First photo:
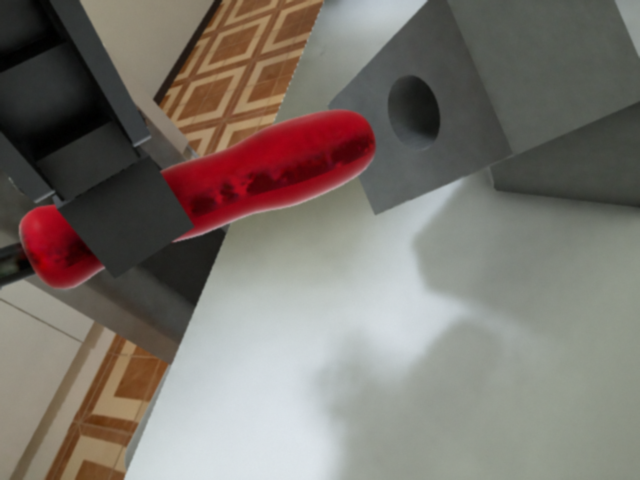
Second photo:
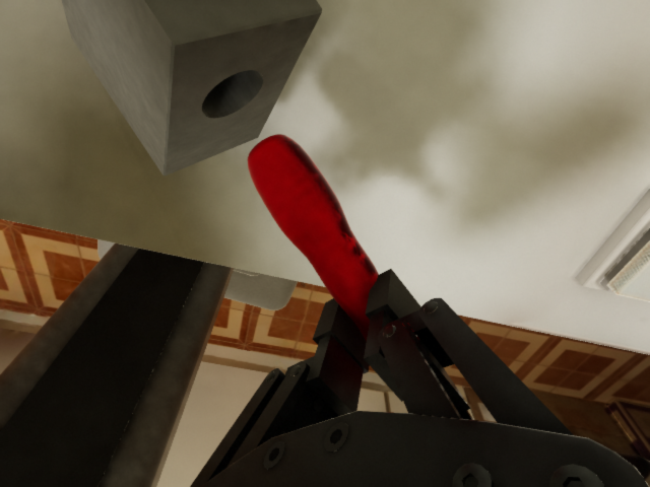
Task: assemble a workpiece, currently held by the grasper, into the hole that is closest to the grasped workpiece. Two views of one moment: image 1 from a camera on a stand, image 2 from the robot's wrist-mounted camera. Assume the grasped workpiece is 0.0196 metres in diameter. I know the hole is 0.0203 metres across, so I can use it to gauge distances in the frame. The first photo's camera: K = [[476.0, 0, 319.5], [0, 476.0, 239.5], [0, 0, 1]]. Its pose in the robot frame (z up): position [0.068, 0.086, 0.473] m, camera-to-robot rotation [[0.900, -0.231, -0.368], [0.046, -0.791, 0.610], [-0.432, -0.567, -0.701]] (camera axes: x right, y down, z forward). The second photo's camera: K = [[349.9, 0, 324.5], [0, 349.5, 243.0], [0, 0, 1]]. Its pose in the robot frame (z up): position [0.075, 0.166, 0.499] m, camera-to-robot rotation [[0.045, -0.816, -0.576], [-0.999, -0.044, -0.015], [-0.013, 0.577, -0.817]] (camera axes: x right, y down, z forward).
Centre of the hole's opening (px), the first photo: x=412, y=113
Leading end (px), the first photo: x=365, y=136
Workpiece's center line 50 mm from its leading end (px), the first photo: x=182, y=201
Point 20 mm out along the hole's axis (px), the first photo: x=353, y=133
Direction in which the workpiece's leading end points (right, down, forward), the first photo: [0.83, -0.37, 0.41]
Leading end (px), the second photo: x=263, y=142
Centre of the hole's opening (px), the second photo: x=233, y=95
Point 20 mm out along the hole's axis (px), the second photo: x=271, y=153
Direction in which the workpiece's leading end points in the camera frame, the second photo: [-0.55, -0.84, -0.05]
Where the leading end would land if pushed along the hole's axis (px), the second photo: x=235, y=99
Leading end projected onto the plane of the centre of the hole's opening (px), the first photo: x=408, y=121

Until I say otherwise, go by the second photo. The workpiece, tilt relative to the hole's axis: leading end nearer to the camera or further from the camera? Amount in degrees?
Nearer, 1°

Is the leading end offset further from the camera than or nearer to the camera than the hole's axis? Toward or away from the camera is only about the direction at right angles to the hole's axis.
Further

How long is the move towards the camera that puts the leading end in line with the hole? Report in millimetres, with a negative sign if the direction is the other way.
2.7

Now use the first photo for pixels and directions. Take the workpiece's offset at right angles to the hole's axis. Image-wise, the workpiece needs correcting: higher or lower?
Higher

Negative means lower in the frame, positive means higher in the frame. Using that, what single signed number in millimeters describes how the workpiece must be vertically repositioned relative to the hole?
+1.6 mm
